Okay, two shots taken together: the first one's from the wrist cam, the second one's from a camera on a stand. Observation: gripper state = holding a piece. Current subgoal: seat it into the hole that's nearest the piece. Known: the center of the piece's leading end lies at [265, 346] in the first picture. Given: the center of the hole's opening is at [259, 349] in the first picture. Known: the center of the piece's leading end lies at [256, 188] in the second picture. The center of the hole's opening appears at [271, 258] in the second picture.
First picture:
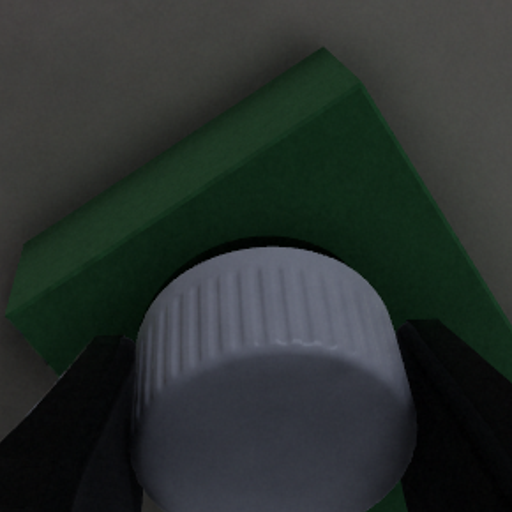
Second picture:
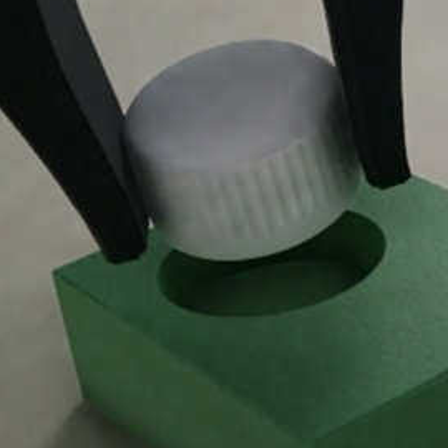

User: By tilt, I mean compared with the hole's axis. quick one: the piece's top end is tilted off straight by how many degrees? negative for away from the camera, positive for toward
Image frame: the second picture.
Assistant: +12.5°
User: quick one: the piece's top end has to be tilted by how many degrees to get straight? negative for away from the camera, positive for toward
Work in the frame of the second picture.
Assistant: -12.5°
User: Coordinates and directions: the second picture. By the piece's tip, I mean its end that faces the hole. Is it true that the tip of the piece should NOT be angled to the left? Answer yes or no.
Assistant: no
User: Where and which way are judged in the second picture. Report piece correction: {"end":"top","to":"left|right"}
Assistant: {"end":"top","to":"right"}
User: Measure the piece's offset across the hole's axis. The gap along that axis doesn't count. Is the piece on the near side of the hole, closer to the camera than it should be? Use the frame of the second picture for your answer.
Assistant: No
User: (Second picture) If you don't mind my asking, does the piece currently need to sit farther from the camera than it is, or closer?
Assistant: closer
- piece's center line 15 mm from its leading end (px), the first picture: [274, 433]
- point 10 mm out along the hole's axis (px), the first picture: [270, 387]
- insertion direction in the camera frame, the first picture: [-0.16, -0.28, 0.95]
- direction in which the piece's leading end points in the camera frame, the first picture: [-0.08, -0.48, 0.87]
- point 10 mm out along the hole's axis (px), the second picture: [261, 203]
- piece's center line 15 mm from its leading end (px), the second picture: [234, 115]
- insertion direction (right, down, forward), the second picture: [0.14, 0.89, 0.43]
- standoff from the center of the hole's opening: 9.8 mm
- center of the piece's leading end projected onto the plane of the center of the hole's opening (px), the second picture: [266, 241]
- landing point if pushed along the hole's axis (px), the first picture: [254, 312]
